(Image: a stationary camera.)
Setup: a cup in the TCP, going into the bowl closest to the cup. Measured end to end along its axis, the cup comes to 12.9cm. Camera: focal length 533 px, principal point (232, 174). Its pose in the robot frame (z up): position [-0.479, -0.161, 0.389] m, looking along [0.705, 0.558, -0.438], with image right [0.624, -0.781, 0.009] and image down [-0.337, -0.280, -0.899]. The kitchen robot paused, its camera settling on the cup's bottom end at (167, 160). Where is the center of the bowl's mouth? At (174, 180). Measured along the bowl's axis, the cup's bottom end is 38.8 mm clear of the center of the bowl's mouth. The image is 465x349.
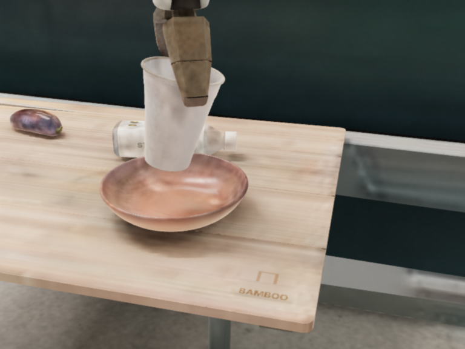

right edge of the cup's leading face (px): (189, 164)
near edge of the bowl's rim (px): (176, 217)
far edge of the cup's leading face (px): (166, 151)
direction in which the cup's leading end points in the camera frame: [-0.21, 0.88, 0.43]
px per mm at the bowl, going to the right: 0.7
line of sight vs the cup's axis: 65°
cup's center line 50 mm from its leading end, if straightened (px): (165, 126)
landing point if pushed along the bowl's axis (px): (168, 186)
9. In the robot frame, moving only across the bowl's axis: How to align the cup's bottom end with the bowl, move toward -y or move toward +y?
+y
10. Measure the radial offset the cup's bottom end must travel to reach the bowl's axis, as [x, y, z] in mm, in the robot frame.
[18.0, 5.1, 0.0]
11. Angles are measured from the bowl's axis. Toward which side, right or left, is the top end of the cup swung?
right
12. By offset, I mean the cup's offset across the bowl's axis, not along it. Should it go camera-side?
No.
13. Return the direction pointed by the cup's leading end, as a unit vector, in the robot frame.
[-0.13, 0.16, -0.98]
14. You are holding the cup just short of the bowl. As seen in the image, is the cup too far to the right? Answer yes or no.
No
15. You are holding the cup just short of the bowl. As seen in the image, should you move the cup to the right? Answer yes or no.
Yes
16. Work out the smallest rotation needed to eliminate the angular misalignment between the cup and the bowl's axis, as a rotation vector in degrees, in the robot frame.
[-9, -7, 0]
